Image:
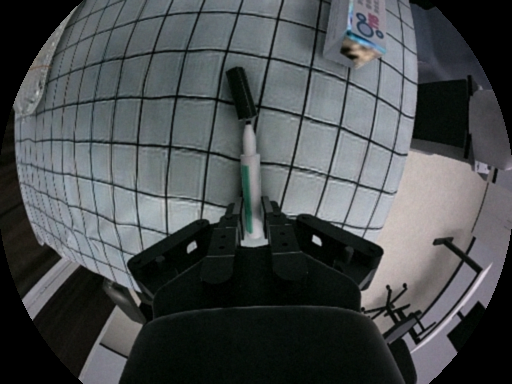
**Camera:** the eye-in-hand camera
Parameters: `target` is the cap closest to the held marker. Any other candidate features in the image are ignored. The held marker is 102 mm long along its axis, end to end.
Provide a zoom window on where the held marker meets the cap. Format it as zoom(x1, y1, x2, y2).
zoom(200, 70, 300, 170)
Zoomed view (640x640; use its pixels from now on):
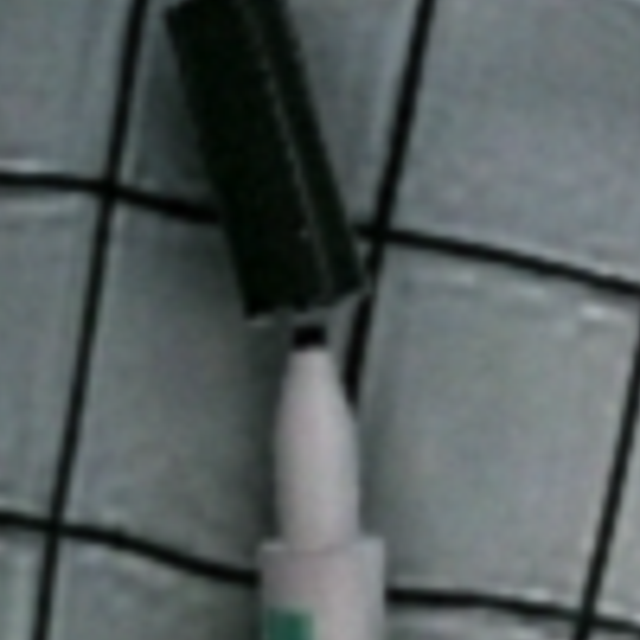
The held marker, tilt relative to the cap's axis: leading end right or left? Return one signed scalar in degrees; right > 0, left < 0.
12
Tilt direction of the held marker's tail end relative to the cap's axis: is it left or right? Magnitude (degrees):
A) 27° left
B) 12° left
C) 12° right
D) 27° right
B
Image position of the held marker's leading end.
(308, 324)
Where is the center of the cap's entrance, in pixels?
(308, 308)
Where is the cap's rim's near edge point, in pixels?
(307, 304)
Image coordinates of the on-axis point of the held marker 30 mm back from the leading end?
(321, 564)
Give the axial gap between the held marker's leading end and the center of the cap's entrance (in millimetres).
2.0 mm
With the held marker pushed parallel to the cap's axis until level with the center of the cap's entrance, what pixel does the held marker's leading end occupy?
(304, 309)
